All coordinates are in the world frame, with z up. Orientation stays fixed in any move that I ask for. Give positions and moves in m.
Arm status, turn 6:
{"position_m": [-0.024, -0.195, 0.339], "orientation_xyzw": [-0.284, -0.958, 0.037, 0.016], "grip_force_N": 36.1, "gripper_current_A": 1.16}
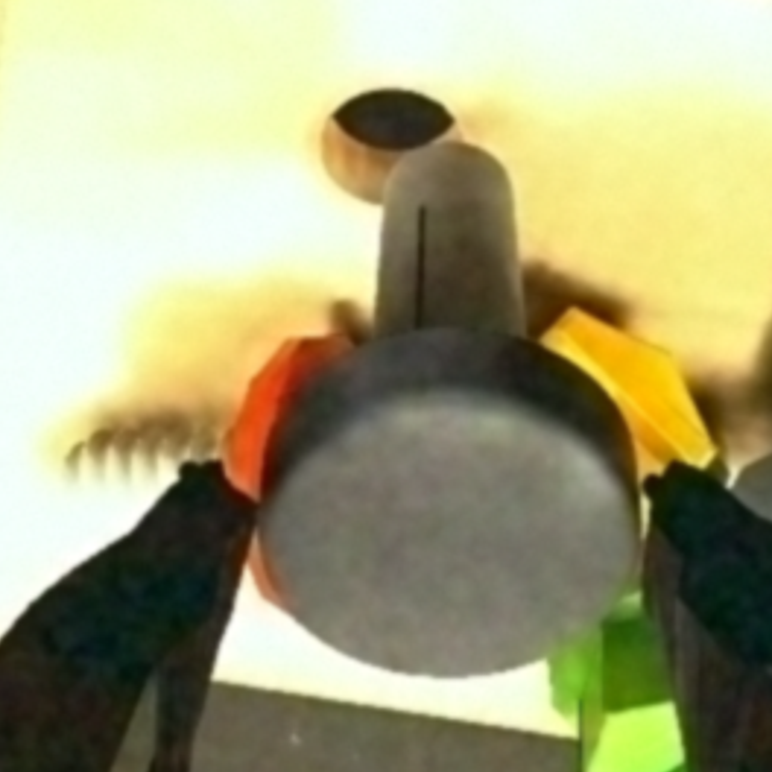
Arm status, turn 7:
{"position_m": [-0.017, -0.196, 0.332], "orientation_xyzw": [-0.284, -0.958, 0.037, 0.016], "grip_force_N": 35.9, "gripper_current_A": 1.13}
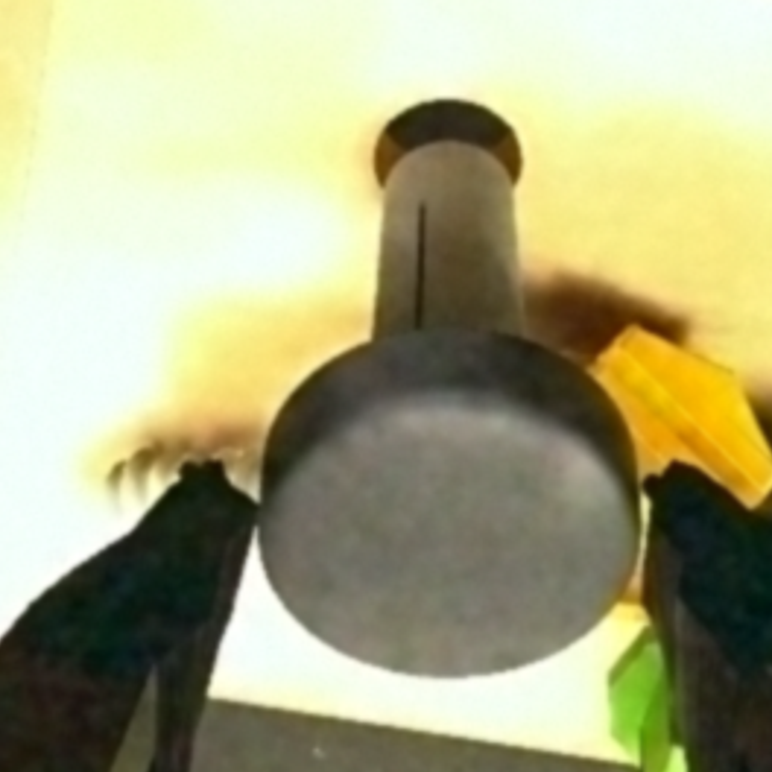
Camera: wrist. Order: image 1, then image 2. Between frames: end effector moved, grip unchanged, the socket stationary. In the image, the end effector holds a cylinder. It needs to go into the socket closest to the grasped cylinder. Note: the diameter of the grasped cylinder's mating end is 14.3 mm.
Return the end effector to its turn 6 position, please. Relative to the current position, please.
[-0.007, 0.001, 0.007]

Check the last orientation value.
[-0.284, -0.958, 0.037, 0.016]

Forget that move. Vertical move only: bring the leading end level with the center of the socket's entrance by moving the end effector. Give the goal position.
[-0.017, -0.196, 0.329]

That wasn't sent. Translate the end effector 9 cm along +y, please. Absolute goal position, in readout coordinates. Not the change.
[-0.017, -0.106, 0.332]
